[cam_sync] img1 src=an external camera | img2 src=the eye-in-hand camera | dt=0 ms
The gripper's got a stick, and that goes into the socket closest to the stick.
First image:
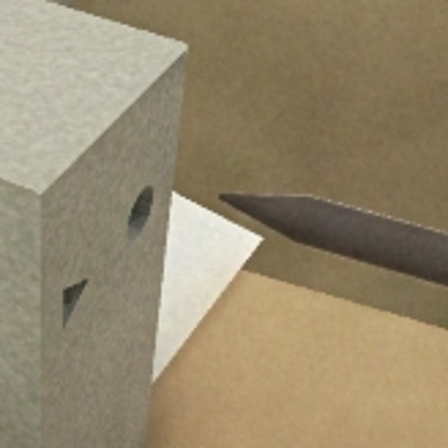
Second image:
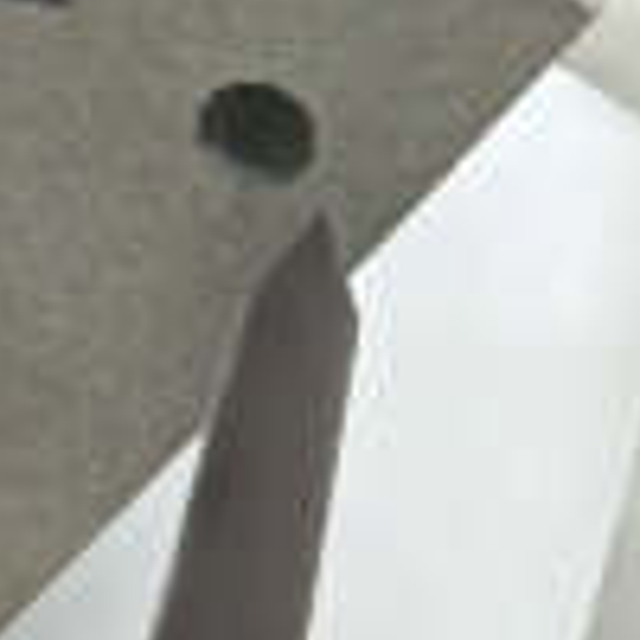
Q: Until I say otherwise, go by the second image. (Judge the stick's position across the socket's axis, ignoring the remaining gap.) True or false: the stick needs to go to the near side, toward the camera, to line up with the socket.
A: False
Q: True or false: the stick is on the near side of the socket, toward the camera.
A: True
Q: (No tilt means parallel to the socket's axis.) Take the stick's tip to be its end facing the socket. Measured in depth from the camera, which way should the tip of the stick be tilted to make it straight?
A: Toward the camera
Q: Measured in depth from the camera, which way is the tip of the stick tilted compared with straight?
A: Away from the camera
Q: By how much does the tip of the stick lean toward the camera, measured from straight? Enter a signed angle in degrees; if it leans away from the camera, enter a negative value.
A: -3.3°
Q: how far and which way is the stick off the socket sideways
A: 7 mm right
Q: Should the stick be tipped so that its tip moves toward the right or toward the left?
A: Its tip should move toward the right.
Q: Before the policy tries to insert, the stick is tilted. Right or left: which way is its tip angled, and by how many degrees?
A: Left, 1.8 degrees
